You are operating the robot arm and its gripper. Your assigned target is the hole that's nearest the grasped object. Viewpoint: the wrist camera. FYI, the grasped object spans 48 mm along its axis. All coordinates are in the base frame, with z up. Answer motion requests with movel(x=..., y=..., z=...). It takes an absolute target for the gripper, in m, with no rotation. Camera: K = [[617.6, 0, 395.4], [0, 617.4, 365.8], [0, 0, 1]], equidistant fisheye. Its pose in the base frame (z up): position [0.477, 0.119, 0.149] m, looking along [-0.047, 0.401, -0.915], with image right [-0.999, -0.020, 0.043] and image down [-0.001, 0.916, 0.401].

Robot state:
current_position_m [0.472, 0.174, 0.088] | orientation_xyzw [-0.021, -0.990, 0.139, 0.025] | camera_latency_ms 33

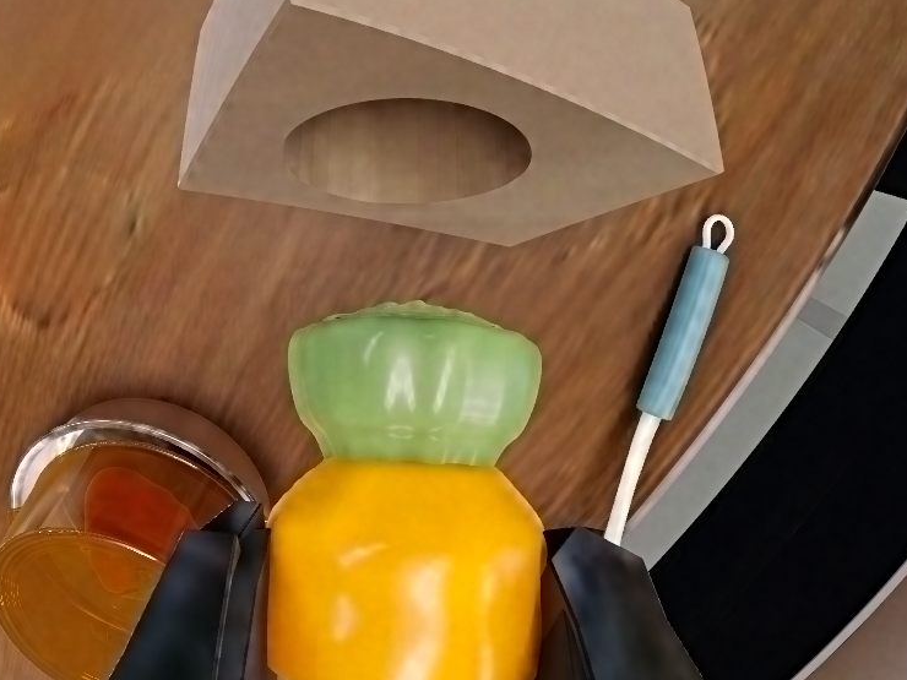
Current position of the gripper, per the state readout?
[0.472, 0.174, 0.088]
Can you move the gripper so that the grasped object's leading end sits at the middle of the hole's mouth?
movel(x=0.474, y=0.156, z=0.070)
